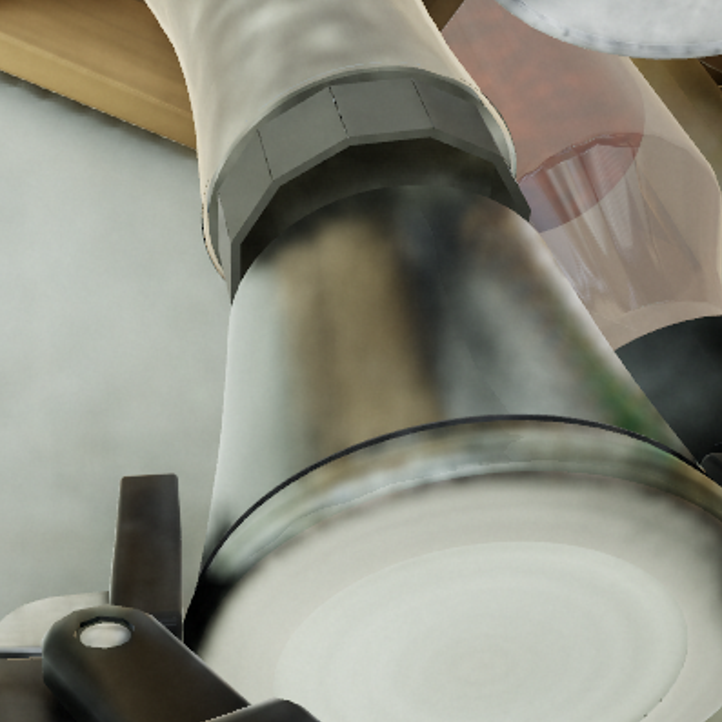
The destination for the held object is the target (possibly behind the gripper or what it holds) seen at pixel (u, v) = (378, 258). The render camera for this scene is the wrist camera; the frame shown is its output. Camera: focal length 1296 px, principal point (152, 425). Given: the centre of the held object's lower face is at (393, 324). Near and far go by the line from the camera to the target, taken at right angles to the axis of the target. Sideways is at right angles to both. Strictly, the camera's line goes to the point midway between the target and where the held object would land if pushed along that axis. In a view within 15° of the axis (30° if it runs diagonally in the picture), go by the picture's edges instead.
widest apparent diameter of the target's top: 309 px
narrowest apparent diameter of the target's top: 224 px
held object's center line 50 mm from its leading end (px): (457, 594)
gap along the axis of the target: 5.5 mm
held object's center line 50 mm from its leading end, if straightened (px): (493, 606)
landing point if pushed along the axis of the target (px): (384, 299)

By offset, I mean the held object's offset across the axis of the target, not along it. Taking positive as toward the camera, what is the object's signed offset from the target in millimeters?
-8.1 mm

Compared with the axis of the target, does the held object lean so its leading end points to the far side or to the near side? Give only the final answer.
far side

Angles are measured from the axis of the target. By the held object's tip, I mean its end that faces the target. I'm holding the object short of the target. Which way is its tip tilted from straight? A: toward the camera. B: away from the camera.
B

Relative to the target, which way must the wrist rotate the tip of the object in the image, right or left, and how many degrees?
Left, 4 degrees
